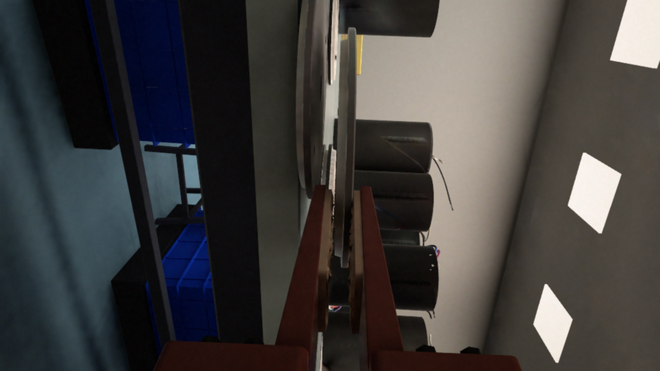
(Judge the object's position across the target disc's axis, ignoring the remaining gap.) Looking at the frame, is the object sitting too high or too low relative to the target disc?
Too low
